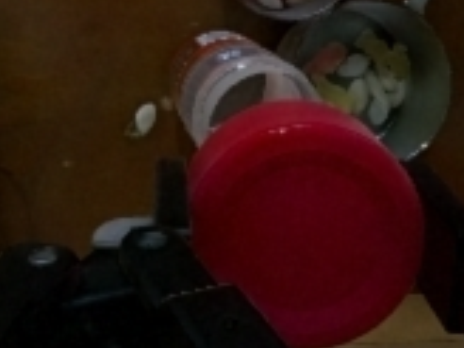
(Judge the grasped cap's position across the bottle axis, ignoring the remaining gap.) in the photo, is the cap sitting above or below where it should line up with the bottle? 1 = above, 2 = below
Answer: 1

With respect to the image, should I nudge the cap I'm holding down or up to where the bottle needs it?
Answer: down

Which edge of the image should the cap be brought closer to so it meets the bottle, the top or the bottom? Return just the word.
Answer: bottom

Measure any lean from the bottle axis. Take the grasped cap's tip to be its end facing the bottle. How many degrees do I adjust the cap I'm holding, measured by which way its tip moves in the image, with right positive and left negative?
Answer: -4.9°

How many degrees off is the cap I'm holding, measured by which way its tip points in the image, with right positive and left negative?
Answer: 4.9°

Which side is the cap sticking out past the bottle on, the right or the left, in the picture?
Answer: left

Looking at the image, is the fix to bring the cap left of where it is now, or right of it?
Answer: The fix is to bring it right.

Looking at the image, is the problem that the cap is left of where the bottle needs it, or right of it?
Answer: It's left of it.
